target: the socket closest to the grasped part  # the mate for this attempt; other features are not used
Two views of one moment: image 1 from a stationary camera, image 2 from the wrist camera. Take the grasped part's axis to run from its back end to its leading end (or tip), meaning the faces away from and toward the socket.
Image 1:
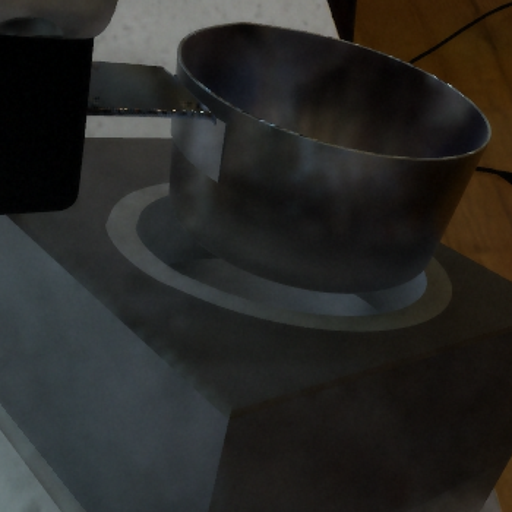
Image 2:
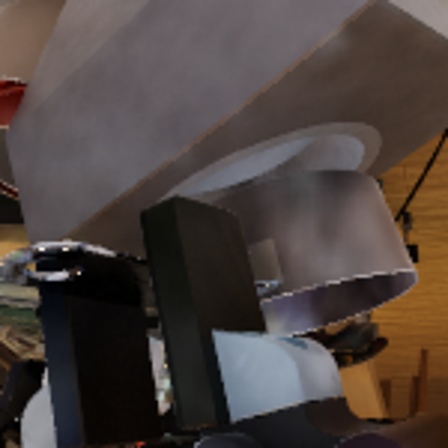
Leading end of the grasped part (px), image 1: [303, 218]
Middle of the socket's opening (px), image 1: [285, 244]
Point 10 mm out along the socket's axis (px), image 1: [297, 195]
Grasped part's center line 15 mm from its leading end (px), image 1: [322, 148]
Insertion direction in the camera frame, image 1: [-0.25, 0.90, 0.36]
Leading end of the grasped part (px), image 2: [280, 212]
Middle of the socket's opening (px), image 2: [264, 195]
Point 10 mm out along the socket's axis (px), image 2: [278, 229]
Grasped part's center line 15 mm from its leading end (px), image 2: [294, 266]
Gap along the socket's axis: 5.0 mm
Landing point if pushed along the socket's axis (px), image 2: [273, 195]
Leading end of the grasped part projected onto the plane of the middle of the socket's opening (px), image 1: [298, 241]
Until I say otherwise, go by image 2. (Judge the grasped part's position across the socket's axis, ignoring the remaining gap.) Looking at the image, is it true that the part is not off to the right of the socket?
No
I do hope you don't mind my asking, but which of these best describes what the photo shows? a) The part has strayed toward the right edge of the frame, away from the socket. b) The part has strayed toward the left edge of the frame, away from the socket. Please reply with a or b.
a
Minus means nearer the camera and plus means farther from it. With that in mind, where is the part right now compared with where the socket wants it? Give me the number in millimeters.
+2.9 mm
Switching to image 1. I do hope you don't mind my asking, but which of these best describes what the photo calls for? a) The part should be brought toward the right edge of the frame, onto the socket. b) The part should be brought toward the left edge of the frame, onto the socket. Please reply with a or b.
b
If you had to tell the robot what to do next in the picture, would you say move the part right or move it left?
I'd say move it left.
